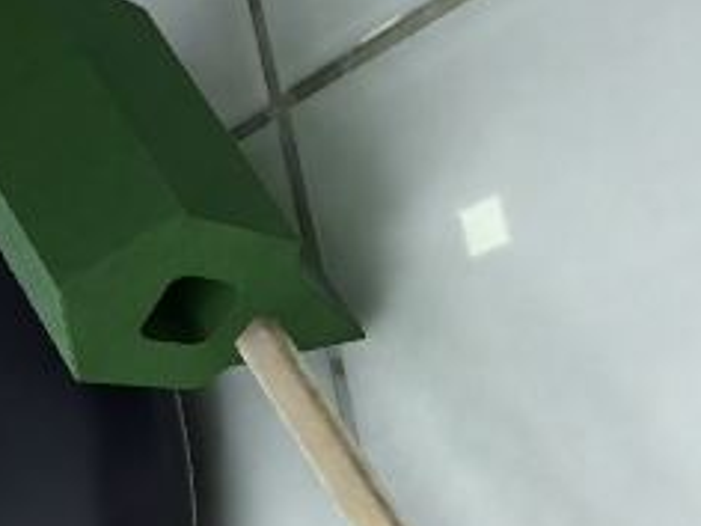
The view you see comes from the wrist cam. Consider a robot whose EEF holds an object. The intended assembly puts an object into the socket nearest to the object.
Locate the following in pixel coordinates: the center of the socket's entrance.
(190, 311)
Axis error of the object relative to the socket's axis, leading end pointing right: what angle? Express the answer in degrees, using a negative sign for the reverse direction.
0
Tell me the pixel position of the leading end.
(257, 333)
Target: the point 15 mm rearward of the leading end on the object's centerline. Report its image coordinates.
(316, 425)
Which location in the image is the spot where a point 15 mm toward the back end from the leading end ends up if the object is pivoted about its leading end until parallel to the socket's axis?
(316, 425)
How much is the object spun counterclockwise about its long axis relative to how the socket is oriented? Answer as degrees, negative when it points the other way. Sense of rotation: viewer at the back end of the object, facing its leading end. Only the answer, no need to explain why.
-6
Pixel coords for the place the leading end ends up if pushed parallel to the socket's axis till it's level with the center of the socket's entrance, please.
(240, 307)
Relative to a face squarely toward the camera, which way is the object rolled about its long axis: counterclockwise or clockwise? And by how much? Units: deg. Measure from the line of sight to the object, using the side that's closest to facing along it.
32° counterclockwise
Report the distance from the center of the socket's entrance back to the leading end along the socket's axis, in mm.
4.4
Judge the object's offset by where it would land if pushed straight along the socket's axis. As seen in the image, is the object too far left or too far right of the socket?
Too far right
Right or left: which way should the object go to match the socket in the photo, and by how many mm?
Left, 5.3 mm
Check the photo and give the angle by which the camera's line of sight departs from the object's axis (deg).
55
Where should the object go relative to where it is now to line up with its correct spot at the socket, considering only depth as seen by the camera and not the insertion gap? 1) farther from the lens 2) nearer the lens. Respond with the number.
2
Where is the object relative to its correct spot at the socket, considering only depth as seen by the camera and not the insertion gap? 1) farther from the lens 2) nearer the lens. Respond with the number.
1
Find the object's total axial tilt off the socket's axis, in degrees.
0
